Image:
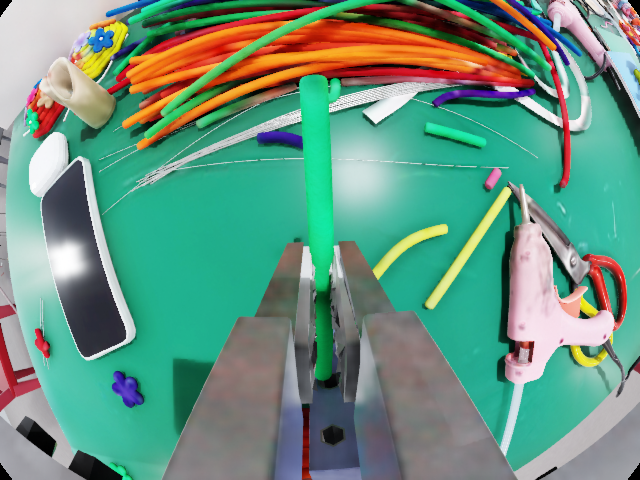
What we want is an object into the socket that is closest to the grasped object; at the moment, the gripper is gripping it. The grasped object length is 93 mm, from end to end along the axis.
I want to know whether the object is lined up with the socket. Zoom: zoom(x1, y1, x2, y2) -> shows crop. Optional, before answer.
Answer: zoom(270, 310, 380, 420)
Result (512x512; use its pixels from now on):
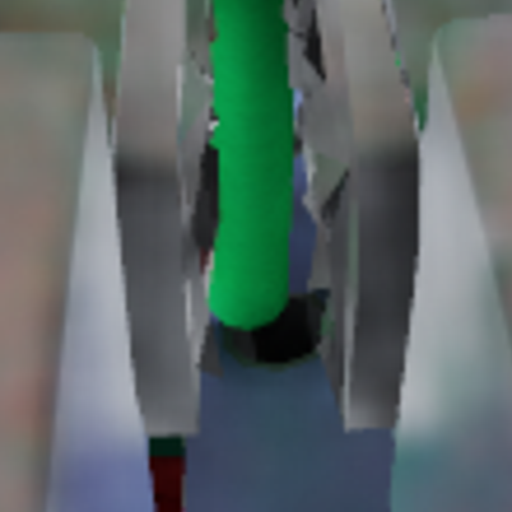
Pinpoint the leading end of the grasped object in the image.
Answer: (247, 306)
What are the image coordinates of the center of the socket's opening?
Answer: (277, 329)
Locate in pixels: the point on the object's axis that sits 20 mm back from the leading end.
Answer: (241, 130)
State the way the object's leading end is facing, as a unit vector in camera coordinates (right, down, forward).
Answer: [0.03, 0.91, 0.41]
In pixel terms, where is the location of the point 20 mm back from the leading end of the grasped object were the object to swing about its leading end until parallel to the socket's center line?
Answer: (216, 117)
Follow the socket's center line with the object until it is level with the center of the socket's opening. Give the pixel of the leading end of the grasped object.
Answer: (251, 327)
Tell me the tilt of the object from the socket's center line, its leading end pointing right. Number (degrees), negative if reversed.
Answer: -4.4
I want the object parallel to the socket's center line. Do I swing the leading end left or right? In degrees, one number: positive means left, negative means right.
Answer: -4.4
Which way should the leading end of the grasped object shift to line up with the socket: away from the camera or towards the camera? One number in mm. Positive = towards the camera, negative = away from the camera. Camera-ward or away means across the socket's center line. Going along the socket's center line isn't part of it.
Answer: 1
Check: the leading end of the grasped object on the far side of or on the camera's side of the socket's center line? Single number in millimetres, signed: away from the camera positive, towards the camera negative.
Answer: 1
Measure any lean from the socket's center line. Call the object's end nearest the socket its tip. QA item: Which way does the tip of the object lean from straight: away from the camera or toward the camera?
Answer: The tip leans 4.6° away from the camera.
